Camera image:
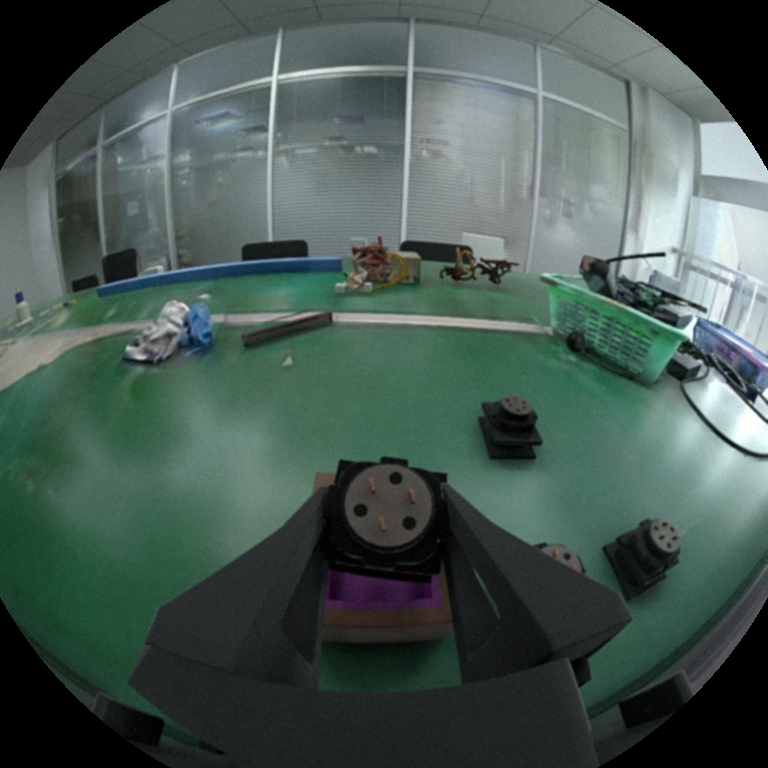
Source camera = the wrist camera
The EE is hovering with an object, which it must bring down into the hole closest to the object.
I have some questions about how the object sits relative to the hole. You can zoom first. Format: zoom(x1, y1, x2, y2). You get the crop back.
zoom(270, 410, 520, 660)
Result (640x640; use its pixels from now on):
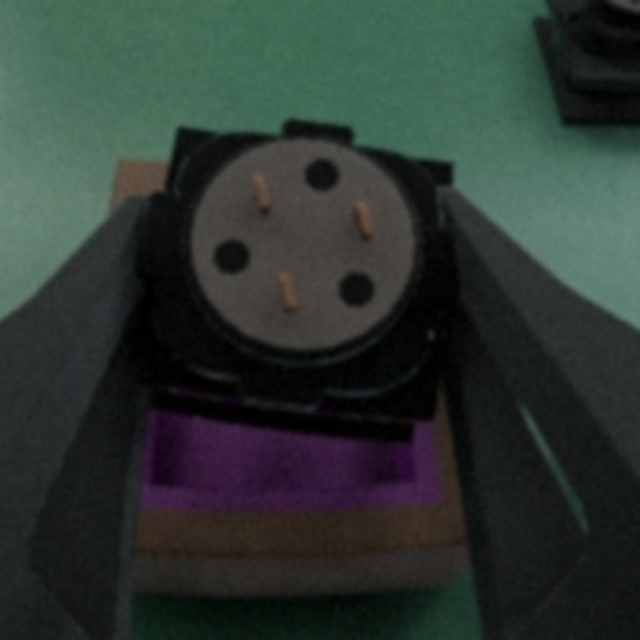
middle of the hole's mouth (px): (275, 365)
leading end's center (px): (294, 297)
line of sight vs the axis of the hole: 27.3°
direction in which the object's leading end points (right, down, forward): [-0.03, 0.61, 0.79]
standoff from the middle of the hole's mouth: 1.77 cm
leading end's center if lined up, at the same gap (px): (277, 315)
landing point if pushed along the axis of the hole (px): (290, 348)

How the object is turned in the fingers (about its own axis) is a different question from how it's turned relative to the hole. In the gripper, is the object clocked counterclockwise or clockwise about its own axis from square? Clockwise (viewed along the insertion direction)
clockwise

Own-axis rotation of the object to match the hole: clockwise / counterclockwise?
counterclockwise

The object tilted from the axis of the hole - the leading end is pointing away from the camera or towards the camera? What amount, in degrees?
away, 21.6°

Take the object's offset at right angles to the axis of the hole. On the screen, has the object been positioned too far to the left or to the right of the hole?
It has been positioned too far to the right.

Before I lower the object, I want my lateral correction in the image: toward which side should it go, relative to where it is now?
The left.

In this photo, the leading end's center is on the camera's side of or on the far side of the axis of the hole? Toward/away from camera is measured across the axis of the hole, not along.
far side

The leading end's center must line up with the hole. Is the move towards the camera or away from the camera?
towards
